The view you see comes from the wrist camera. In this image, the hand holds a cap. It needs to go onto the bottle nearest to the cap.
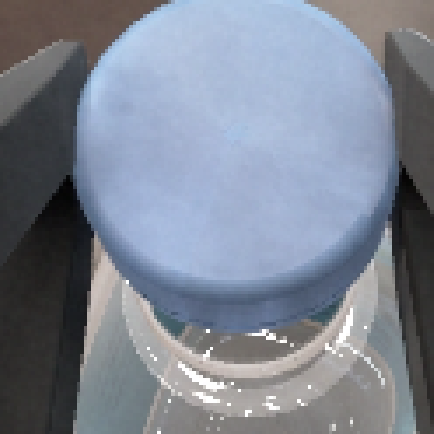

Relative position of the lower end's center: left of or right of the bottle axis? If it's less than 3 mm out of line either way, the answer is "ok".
ok
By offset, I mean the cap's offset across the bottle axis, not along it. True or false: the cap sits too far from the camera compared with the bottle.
True
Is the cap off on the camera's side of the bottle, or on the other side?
the other side
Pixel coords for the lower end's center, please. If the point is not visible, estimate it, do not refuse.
[241, 182]
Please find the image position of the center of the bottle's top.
[244, 249]
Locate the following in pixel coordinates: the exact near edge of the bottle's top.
[259, 368]
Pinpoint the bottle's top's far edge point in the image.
[230, 139]
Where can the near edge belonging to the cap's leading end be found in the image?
[260, 333]
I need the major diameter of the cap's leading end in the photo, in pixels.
299 px
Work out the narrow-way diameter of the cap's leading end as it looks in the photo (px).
287 px
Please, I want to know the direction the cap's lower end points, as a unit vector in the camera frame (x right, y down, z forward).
[0.05, 0.39, 0.92]
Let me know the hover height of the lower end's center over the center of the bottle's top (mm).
17 mm
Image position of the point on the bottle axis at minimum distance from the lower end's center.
[238, 201]
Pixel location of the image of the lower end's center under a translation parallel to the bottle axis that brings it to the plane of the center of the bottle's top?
[247, 232]
